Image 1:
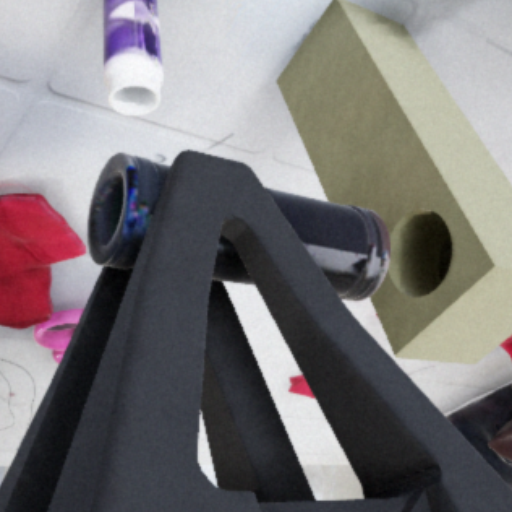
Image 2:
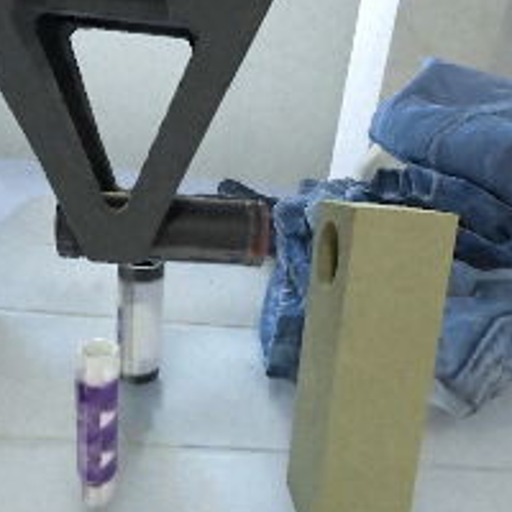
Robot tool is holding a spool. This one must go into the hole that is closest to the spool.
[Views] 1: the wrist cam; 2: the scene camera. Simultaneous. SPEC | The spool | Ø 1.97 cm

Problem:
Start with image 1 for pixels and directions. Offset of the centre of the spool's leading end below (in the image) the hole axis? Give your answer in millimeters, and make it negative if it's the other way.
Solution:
+3
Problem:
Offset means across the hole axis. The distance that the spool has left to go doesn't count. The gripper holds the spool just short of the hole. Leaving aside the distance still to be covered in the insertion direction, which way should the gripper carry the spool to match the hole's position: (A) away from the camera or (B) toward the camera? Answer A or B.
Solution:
A
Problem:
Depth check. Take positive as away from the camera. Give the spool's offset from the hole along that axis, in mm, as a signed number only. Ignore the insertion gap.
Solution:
-4
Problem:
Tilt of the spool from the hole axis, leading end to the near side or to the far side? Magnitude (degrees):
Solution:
1° to the near side
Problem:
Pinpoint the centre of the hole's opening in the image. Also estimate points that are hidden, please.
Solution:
[417, 252]
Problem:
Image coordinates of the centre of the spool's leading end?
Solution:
[359, 254]
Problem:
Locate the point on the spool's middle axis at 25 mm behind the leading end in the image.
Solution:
[262, 236]
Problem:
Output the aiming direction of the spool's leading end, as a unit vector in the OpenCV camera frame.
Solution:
[0.83, 0.20, 0.51]
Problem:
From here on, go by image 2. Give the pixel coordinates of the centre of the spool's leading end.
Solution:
[261, 234]
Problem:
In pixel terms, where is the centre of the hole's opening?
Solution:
[327, 255]
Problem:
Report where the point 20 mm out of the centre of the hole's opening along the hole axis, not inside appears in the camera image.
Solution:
[262, 250]
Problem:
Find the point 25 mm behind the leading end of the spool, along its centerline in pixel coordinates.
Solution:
[177, 229]
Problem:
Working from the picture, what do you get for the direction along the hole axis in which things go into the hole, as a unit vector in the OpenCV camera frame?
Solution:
[0.99, 0.07, 0.12]
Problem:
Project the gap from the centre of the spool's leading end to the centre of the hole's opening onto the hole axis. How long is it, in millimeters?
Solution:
21 mm
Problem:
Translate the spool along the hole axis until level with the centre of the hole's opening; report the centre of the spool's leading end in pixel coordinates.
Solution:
[328, 240]
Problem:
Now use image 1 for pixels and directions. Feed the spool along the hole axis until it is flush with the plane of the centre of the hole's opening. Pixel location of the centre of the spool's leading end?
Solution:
[426, 267]
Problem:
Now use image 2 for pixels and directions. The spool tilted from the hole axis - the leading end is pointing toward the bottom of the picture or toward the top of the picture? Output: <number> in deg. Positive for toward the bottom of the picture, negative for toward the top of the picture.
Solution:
-1
